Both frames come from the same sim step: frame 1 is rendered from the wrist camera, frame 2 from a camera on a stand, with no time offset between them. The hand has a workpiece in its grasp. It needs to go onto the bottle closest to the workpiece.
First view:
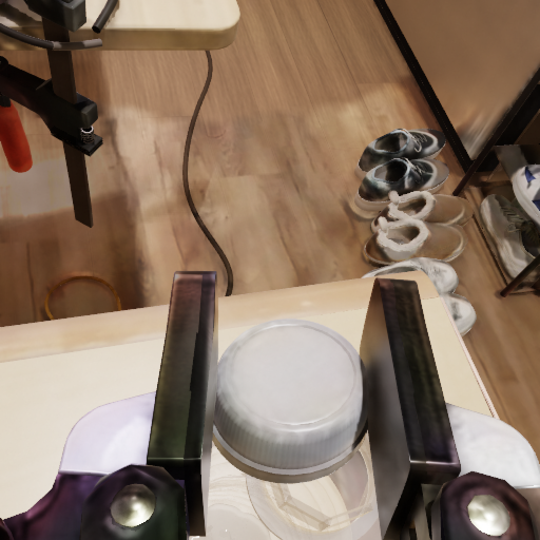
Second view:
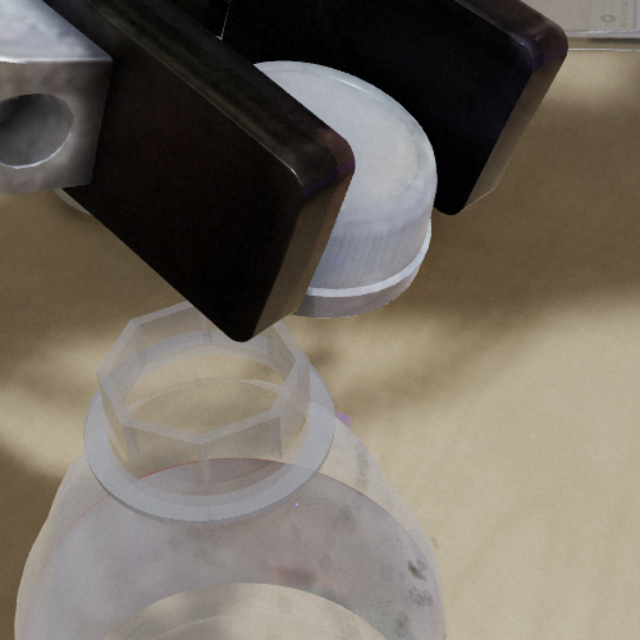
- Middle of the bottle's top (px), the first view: (329, 459)
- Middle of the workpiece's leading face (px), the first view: (288, 409)
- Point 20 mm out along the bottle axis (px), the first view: (360, 428)
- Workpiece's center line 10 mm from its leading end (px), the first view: (291, 376)
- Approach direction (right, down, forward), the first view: [-0.19, 0.53, 0.83]
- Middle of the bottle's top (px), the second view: (201, 364)
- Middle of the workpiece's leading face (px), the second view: (293, 219)
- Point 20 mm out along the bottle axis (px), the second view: (185, 226)
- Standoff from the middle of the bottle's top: 15 mm
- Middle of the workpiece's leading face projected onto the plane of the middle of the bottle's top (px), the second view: (296, 324)
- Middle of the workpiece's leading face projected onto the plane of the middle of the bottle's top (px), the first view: (271, 435)
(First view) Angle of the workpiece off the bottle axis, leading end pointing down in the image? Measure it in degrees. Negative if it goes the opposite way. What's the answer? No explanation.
+14
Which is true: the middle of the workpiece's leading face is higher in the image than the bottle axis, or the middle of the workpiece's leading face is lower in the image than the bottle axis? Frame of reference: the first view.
Higher
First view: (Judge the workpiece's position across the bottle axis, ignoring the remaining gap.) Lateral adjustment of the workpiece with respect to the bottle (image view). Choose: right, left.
Right
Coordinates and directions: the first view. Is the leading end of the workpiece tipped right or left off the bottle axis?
Right
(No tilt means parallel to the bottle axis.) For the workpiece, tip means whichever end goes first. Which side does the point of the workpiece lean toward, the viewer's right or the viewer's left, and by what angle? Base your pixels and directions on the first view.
The viewer's right, 8°
